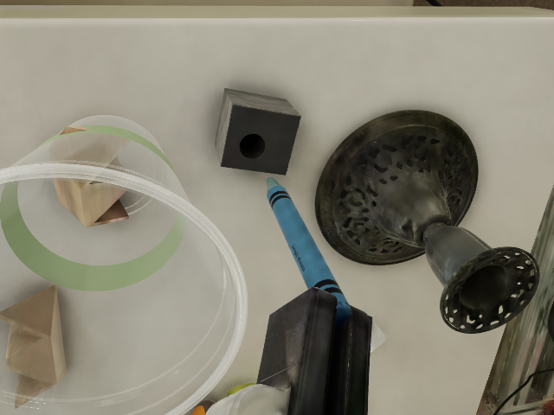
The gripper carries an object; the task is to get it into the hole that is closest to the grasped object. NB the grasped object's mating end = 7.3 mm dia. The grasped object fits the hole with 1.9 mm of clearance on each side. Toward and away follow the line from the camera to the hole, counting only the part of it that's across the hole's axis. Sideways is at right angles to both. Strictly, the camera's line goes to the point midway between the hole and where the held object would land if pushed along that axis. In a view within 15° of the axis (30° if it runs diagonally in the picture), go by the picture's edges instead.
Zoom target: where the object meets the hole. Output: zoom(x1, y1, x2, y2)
zoom(190, 80, 330, 220)
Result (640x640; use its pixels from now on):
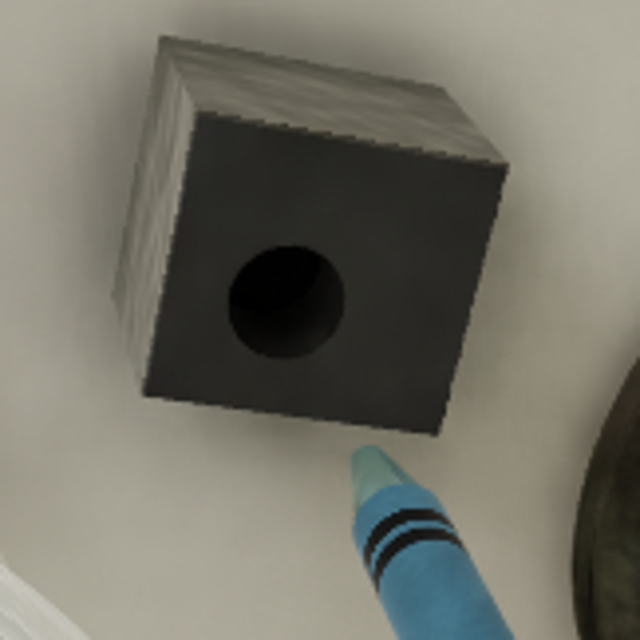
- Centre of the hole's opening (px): (286, 303)
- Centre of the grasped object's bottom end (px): (366, 460)
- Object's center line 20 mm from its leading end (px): (420, 569)
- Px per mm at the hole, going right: 10.7
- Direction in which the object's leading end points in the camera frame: [-0.22, -0.47, 0.85]
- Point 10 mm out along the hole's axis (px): (305, 343)
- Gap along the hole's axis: 22.5 mm
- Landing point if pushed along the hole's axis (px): (318, 361)
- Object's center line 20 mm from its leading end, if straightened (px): (418, 568)
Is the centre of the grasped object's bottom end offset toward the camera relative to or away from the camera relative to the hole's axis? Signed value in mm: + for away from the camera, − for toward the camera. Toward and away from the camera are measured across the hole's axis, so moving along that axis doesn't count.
6.7
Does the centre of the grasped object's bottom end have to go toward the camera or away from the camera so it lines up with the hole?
Toward
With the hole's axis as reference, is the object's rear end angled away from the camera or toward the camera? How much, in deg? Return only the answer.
1 degree away
